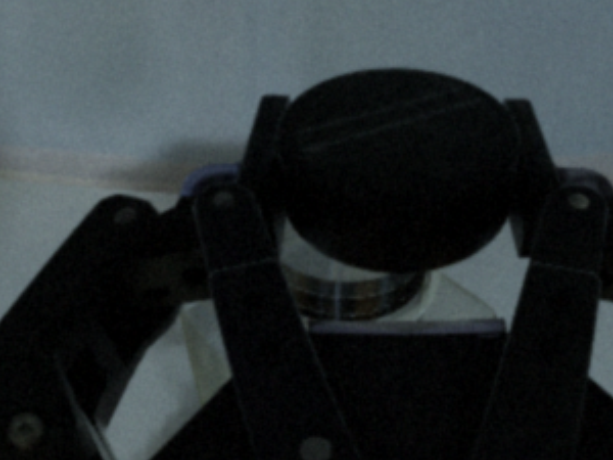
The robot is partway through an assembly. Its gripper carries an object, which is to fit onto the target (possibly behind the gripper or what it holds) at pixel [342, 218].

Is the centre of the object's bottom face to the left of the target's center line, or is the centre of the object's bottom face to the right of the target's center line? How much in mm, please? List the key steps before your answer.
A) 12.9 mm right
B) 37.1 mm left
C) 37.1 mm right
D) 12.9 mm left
Lower end at [396, 191], target at [342, 218]
Gap along the axis ≈ 14.5 mm
Pushed straight on, it lands at [391, 235]
Its miss has a component of 50.2 px to the right
Scale that way ≈ 3.9 px/mm
Offset = 50.2 / 3.9 = 12.9 mm
=> A
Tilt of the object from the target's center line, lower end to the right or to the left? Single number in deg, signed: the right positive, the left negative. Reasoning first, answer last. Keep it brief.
Lower end at [396, 191]
10 mm back along its center line: [397, 158]
If it were straight, that would be at [401, 156]
The difference has a component of 3.6 px to the left
At about 4.33 px/mm, that's 3.6 / 4.33 = 0.8 mm
Its tail end leans asin(0.8 / 10) = 5° that way, so its lower end points to the right
=> +5
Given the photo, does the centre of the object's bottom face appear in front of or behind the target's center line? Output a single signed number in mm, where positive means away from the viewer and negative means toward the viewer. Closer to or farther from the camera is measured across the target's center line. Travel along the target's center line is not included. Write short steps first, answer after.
Lower end at [396, 191], target at [342, 218]
Gap along the axis ≈ 14.5 mm
Pushed straight on, it lands at [391, 235]
Its miss has a component of 12.2 px toward the viewer
Scale that way ≈ 2.52 px/mm
Offset = 12.2 / 2.52 = 4.8 mm
=> -4.8
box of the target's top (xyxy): [248, 164, 436, 285]
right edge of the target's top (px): [436, 227]
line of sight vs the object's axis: 50°
